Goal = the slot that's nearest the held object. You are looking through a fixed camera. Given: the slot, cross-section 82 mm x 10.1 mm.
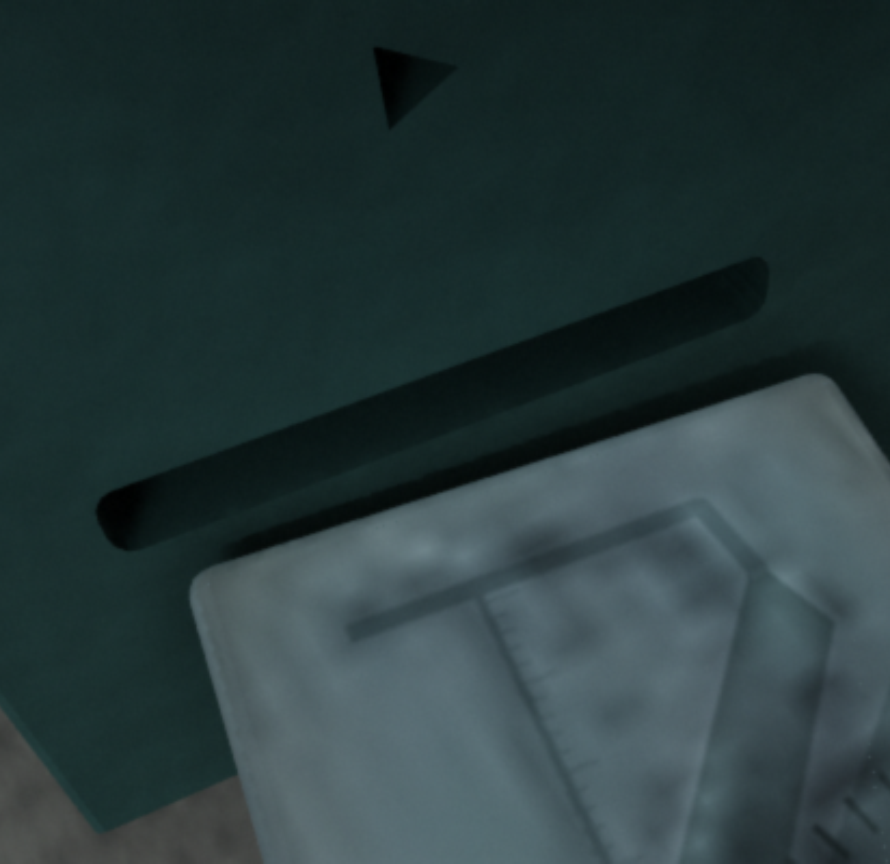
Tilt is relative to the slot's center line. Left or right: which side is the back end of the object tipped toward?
Left

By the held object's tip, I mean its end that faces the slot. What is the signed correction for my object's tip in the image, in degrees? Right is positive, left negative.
-5°

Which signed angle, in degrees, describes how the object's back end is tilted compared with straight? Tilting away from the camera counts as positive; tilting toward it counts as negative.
+5°

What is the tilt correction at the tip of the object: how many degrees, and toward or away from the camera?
5° away from the camera

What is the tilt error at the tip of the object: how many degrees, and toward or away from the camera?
5° toward the camera

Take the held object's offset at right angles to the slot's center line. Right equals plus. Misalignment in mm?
1.9 mm

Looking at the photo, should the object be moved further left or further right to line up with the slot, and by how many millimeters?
Further left, 1.9 mm

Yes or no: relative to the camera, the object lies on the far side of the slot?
Yes

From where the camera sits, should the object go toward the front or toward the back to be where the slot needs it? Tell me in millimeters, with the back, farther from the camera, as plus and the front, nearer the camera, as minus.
-8.4 mm

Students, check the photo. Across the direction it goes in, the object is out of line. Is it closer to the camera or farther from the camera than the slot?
Farther
